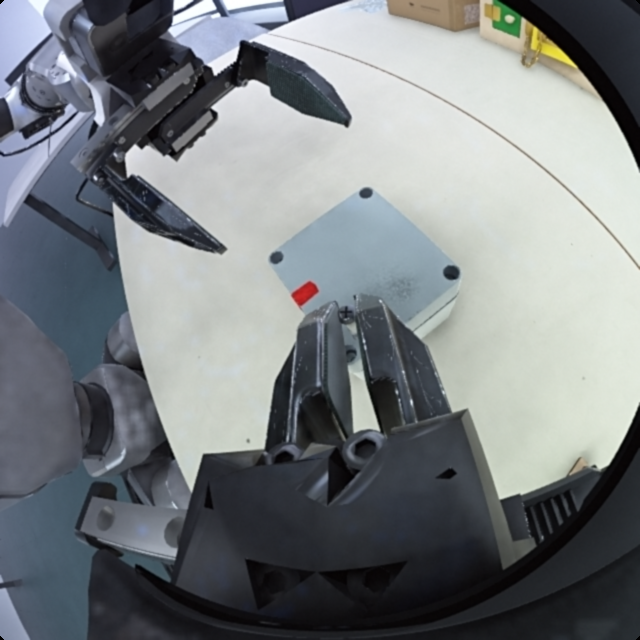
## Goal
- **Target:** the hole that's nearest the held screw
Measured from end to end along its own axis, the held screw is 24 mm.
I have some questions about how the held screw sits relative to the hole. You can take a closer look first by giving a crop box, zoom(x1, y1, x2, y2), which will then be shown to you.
zoom(310, 300, 410, 400)
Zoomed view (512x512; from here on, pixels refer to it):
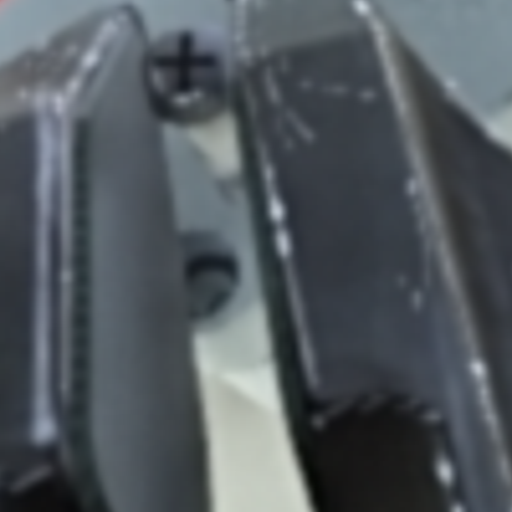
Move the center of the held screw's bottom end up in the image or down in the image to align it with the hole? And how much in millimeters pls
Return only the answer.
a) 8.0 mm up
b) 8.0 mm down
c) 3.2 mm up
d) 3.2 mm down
d
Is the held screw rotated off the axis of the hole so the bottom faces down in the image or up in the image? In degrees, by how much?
Down, 6°
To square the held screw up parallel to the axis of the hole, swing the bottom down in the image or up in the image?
Up
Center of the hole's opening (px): (194, 274)
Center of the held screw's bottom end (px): (248, 187)
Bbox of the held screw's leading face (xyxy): [222, 162, 274, 212]
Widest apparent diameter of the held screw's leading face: 54 px
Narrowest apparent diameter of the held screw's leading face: 49 px
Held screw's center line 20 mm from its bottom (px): (197, 85)
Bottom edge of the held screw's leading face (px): (249, 212)
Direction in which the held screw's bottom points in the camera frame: [0.28, 0.39, 0.87]
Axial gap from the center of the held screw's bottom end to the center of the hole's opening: 16.3 mm
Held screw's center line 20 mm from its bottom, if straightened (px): (204, 111)
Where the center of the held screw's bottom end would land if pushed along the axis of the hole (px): (275, 234)
